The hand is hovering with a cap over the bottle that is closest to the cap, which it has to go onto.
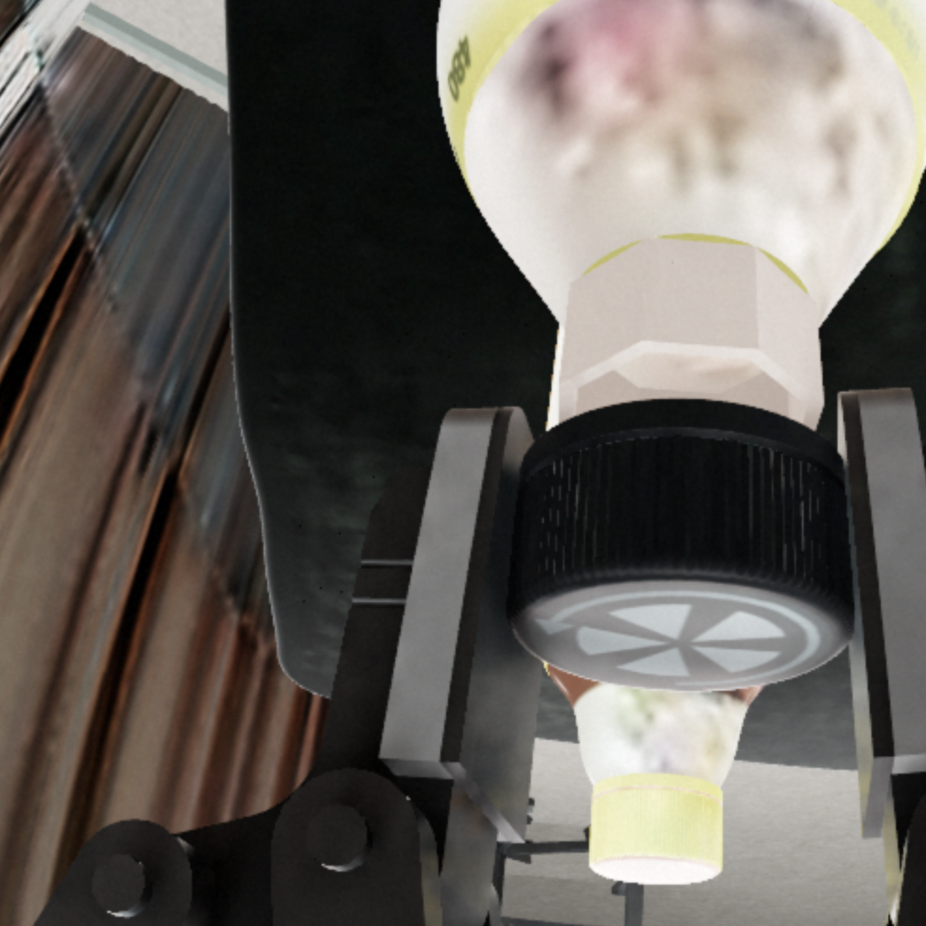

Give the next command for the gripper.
Swing the cap's back end 4 degrees toward the viewer, pivoting on its leading end. Move the cap 6 mm toward the viewer. Then guide it straight on.
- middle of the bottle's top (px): (687, 427)
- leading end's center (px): (684, 486)
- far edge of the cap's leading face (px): (682, 554)
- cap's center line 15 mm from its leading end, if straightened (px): (680, 626)
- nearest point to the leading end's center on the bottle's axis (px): (687, 450)
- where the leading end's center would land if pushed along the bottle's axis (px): (684, 463)
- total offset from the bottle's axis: 6 mm
